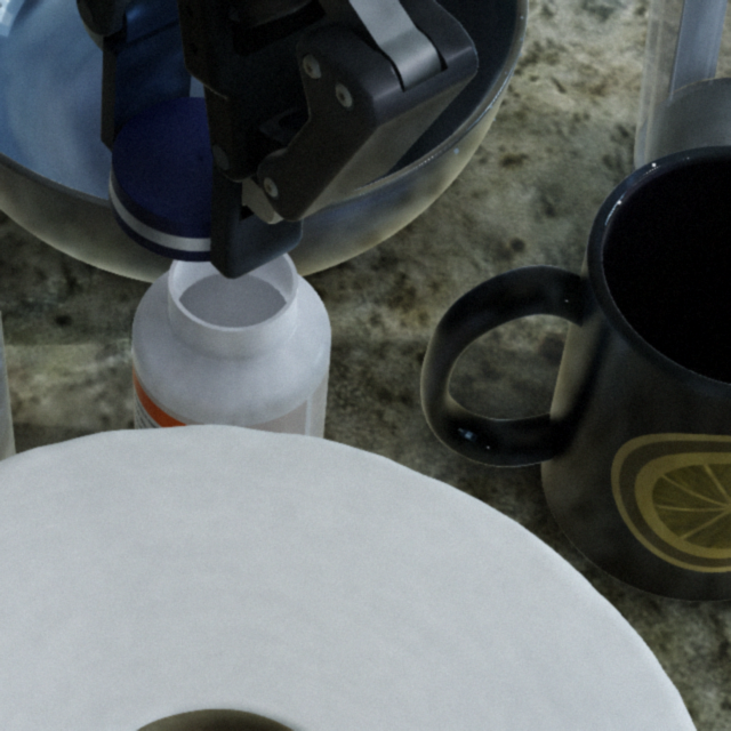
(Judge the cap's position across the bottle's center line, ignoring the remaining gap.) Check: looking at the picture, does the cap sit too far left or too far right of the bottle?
Too far left
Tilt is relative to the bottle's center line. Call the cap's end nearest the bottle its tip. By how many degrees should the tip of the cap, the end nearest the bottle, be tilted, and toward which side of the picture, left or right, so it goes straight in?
2° to the right
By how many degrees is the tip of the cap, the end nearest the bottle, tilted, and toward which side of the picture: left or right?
2° to the left
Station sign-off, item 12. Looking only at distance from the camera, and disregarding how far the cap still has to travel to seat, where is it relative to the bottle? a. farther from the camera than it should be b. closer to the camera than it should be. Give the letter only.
a
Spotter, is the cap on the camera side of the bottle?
No
